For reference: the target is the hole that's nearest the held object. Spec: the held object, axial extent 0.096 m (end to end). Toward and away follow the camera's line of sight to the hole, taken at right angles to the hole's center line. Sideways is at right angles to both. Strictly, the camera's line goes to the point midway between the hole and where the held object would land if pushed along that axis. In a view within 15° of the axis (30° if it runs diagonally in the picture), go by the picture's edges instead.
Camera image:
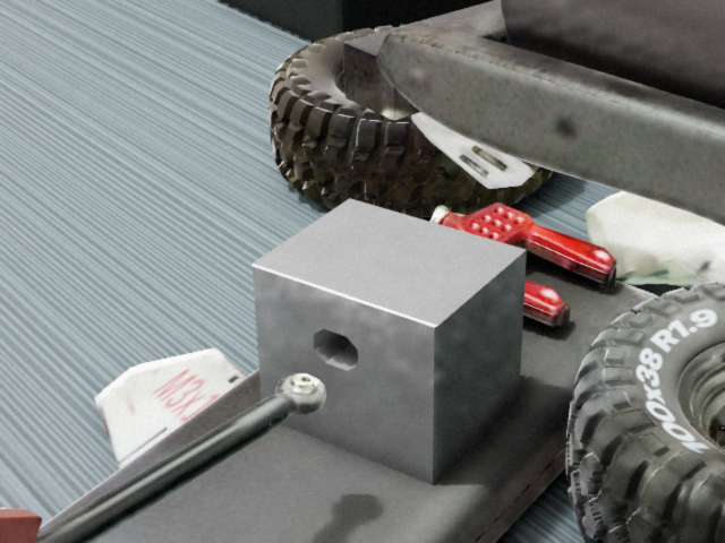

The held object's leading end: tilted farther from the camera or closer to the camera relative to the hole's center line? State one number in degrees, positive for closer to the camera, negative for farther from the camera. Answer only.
-6
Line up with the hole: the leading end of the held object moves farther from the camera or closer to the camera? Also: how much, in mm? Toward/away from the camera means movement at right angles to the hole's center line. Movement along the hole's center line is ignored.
6.2 mm farther
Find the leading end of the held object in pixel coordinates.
(315, 385)
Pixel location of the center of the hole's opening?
(335, 349)
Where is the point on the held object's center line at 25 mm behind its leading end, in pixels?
(235, 435)
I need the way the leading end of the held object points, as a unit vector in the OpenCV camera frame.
[0.55, -0.30, 0.78]
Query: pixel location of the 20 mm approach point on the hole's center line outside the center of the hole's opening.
(277, 396)
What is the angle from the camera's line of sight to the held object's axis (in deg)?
43
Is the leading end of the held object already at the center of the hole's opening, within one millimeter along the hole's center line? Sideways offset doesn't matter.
no
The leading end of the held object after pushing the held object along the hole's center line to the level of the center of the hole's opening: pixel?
(360, 348)
